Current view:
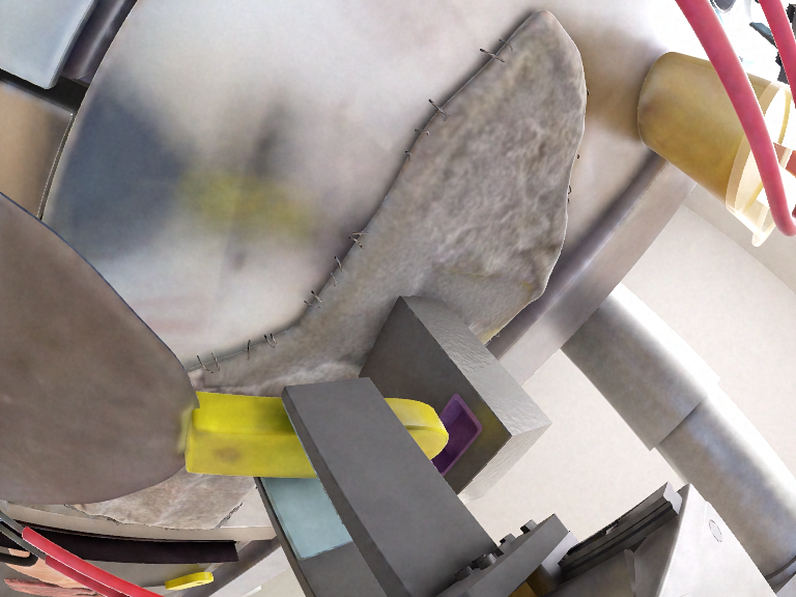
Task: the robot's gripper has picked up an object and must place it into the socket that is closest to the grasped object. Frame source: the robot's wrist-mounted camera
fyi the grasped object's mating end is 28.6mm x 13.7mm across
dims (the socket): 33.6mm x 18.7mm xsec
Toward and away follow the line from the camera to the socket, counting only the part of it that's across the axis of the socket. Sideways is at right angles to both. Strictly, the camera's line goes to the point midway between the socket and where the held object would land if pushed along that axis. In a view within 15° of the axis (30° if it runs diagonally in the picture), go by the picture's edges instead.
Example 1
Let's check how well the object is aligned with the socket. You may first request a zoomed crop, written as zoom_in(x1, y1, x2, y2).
zoom_in(80, 117, 560, 597)
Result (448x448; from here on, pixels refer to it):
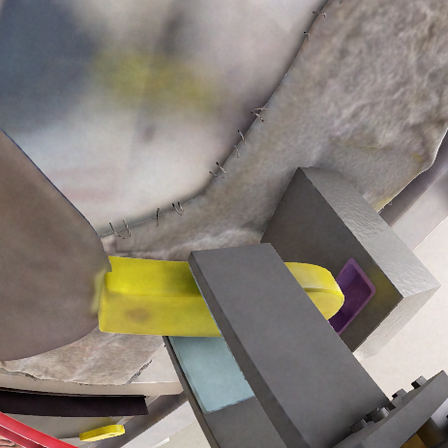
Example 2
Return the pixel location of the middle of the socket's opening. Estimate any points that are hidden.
(343, 299)
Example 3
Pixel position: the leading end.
(332, 298)
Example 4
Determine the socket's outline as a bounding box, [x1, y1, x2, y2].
[318, 261, 373, 334]
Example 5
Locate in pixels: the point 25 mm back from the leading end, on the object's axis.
(285, 301)
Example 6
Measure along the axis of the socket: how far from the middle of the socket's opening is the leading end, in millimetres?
13 mm
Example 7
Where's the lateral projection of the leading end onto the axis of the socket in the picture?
(322, 303)
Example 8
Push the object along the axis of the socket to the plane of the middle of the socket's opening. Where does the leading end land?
(353, 294)
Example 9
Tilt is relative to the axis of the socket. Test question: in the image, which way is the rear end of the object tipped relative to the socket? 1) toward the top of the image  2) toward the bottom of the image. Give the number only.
1
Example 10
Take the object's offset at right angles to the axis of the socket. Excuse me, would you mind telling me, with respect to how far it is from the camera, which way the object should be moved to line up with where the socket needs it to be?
Farther from the camera
